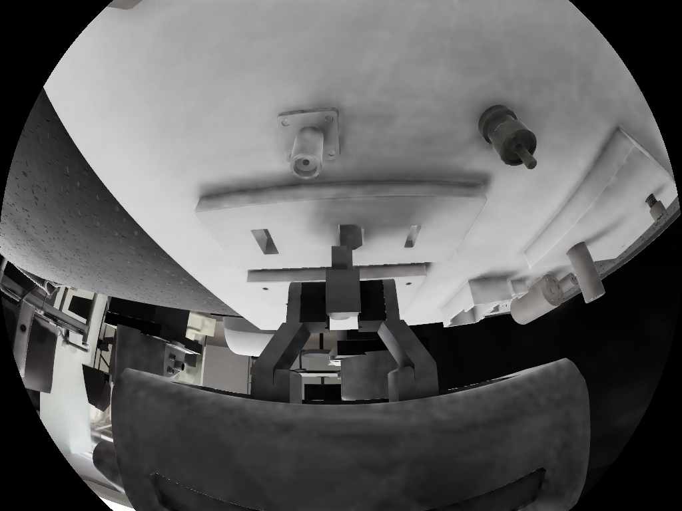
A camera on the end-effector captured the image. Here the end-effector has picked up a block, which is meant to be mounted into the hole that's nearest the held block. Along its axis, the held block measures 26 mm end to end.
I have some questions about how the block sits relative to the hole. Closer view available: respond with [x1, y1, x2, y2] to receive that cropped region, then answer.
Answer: [250, 200, 410, 360]
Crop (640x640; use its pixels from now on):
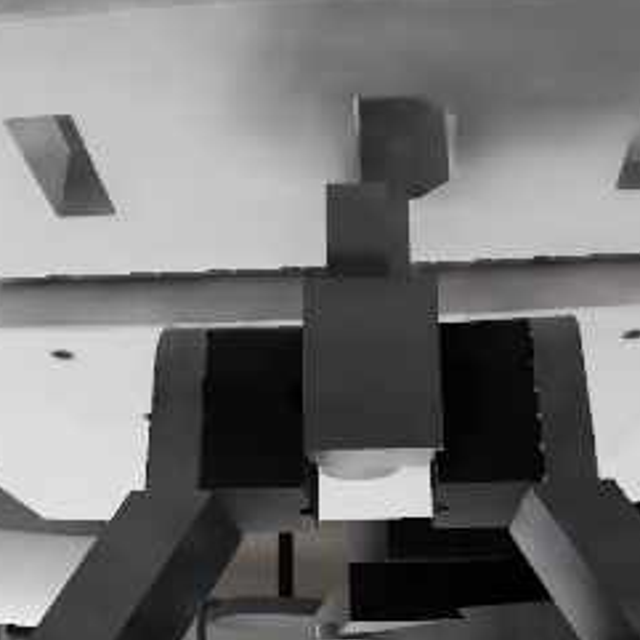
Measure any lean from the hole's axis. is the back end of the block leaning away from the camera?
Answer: yes
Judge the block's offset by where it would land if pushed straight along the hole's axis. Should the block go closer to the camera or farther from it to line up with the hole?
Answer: Closer
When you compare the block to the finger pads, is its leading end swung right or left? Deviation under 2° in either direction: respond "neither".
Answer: neither
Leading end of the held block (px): (367, 211)
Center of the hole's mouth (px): (404, 153)
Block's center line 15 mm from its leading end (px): (370, 352)
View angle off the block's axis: 70°
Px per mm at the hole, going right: 9.4
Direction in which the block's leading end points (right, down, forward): [-0.02, -0.94, 0.33]
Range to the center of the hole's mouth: 10.0 cm
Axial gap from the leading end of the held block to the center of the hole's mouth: 5 mm
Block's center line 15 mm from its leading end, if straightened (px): (371, 342)
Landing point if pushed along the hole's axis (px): (365, 171)
